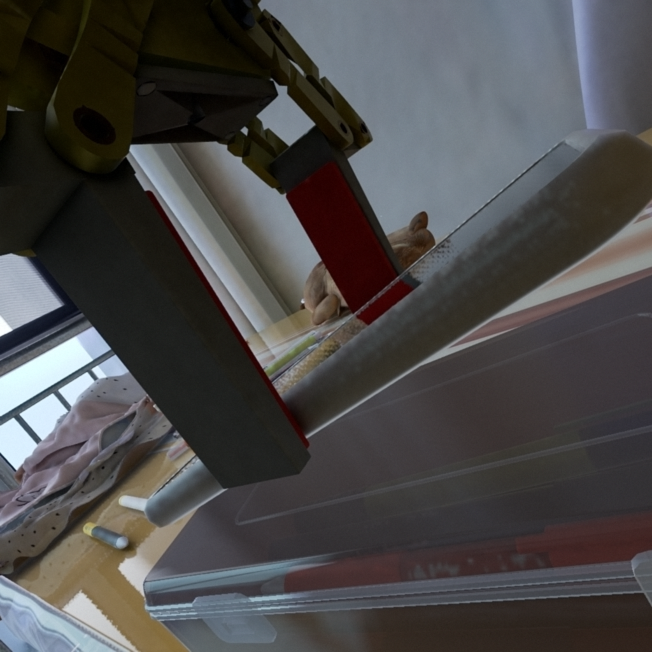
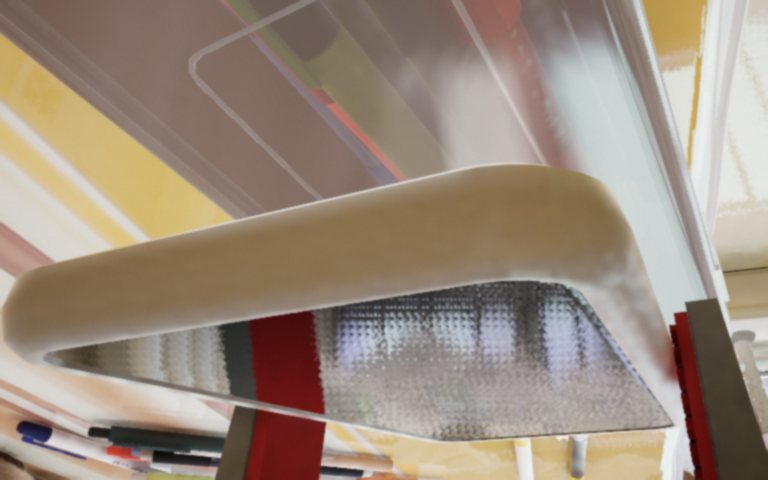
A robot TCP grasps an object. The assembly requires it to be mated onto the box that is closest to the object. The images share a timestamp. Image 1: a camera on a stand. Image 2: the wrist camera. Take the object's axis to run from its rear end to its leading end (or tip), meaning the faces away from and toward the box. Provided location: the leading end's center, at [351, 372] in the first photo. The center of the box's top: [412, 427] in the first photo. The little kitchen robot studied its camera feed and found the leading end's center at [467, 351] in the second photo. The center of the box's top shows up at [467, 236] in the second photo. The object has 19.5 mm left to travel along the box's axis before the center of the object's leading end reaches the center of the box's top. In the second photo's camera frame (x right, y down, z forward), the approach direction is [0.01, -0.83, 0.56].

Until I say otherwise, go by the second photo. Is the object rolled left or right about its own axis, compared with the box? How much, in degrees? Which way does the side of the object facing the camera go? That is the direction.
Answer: right, 3 degrees
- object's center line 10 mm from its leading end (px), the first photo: [327, 345]
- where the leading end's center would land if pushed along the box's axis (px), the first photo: [386, 425]

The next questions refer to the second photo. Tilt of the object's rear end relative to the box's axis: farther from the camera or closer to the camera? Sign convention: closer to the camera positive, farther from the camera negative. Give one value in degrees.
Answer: -12
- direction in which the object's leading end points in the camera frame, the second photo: [-0.02, -0.93, 0.37]

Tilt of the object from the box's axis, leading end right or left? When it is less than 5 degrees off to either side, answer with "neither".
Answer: neither
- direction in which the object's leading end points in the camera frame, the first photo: [0.66, 0.75, 0.02]
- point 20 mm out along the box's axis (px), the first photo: [373, 368]

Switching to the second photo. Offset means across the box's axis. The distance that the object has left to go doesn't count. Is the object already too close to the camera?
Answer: No
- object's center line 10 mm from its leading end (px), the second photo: [470, 403]
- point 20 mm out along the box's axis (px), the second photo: [474, 328]
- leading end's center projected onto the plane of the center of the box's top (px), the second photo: [462, 266]

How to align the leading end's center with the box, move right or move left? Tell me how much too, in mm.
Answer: right, 1.5 mm

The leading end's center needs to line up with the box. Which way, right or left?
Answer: right
